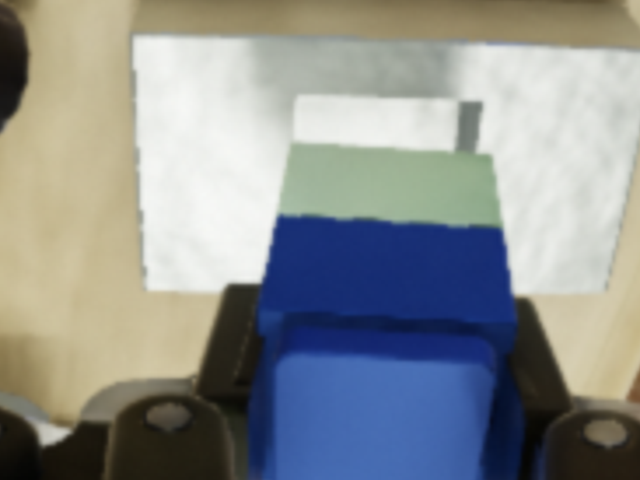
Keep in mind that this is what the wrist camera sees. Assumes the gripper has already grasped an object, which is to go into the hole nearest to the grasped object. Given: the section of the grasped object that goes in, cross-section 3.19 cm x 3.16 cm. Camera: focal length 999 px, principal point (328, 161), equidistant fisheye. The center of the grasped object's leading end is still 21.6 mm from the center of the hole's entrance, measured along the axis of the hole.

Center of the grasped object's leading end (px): (385, 232)
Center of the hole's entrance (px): (384, 180)
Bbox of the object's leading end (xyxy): [287, 140, 494, 314]
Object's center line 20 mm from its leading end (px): (385, 309)
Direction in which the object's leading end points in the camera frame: [0.05, -0.50, 0.87]
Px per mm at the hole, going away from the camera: 4.8
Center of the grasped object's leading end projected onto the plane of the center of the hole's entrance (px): (374, 166)
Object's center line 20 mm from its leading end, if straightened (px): (398, 307)

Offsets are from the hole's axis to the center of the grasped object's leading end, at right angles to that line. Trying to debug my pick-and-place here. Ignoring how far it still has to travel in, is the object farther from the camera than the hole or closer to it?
Closer

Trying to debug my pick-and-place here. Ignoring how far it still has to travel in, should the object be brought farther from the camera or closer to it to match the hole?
Farther

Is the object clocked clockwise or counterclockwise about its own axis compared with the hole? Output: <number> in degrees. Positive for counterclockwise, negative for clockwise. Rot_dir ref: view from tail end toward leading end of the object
1

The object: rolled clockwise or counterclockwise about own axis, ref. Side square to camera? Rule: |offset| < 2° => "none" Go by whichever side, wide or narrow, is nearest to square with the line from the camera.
Clockwise
